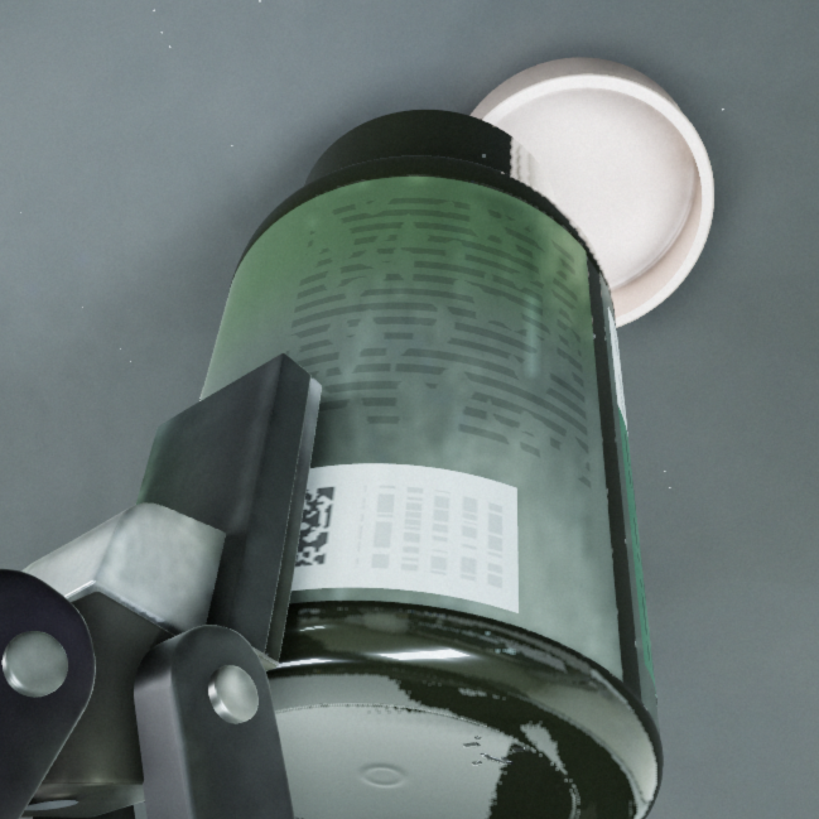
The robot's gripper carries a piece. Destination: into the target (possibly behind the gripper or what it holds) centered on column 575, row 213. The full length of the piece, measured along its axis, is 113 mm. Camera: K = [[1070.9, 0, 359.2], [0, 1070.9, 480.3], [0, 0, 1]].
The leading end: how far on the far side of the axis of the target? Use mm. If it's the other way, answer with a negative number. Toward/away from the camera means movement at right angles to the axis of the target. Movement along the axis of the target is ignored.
-7

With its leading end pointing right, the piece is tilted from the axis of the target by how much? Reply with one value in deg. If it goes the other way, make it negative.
+2

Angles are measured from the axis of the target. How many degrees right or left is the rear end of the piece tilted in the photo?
2° left.

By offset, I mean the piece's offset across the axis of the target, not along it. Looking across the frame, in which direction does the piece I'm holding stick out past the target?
To the left.

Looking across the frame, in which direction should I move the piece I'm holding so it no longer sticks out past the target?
To the right.

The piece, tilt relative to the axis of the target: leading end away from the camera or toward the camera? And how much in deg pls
Toward, 14 degrees
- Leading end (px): (426, 227)
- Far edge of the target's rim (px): (577, 325)
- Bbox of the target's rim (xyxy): [453, 87, 702, 324]
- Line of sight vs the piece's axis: 35 degrees
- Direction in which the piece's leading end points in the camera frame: [0.09, -0.74, 0.66]
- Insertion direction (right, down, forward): [0.09, -0.55, 0.83]
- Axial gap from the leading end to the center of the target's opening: 20 mm
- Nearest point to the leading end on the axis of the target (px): (583, 250)
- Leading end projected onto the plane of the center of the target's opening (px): (430, 192)
